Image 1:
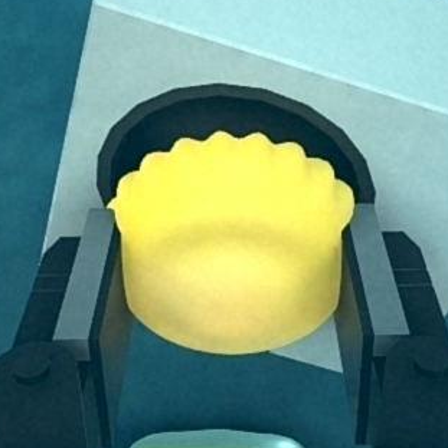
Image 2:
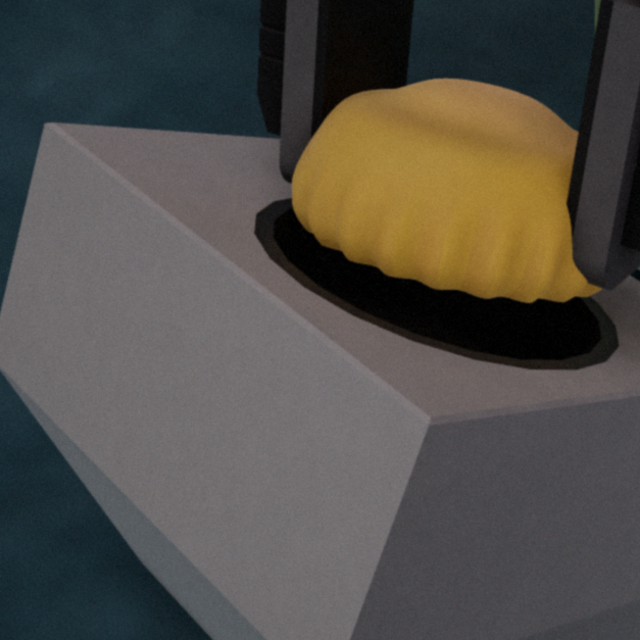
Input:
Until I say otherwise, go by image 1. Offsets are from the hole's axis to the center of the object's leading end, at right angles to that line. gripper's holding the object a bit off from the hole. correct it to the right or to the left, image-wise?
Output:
to the left
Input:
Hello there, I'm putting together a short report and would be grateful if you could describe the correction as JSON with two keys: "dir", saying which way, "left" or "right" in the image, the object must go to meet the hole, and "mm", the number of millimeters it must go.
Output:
{"dir": "left", "mm": 0.6}
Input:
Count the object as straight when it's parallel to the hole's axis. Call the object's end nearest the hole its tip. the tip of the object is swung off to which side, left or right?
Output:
left
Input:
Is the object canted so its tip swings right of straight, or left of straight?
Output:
Left
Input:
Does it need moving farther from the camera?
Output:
No.
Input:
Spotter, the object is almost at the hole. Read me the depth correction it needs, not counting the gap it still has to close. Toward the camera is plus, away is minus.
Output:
+1.9 mm
